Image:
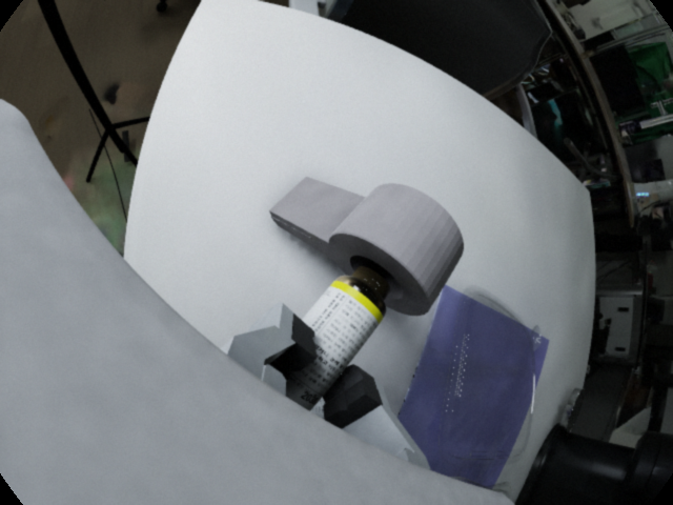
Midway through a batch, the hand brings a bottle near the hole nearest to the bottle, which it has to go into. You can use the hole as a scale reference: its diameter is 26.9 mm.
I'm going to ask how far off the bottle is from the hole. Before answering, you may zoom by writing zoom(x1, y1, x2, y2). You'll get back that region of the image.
zoom(210, 200, 440, 430)
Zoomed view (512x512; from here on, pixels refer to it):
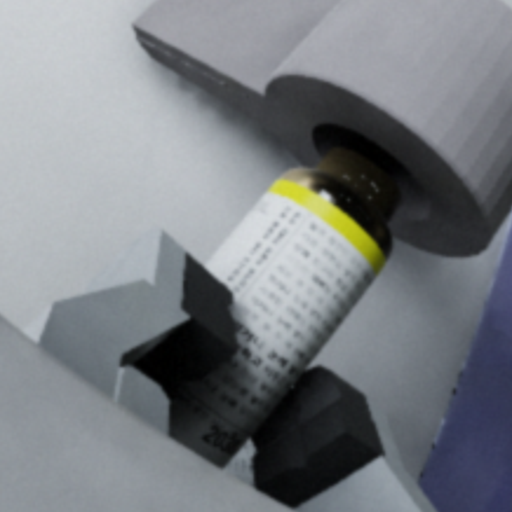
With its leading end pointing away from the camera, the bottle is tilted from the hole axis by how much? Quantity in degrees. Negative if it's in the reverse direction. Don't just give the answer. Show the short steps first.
If it were straight, the bottle would be seen about 70° from end-on
It's seen about 70° from end-on
Its tail end leans 70 - 70 = 0°
=> 0
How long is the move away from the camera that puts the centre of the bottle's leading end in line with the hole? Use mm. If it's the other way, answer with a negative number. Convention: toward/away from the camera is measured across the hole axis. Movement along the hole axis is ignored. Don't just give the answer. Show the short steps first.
Leading end at (365, 177), hole at (369, 174)
Gap along the axis ≈ 3.0 mm
Pushed straight in, it lands at (375, 165)
Its miss has a component of 10.2 px toward the camera
Scale that way ≈ 1.99 px/mm
Offset = 10.2 / 1.99 = 5.1 mm
=> 5.1
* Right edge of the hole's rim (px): (426, 217)
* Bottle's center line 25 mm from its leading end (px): (277, 289)
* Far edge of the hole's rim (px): (355, 192)
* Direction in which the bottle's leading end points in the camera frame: [0.62, -0.72, 0.33]
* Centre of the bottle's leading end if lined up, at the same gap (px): (360, 185)
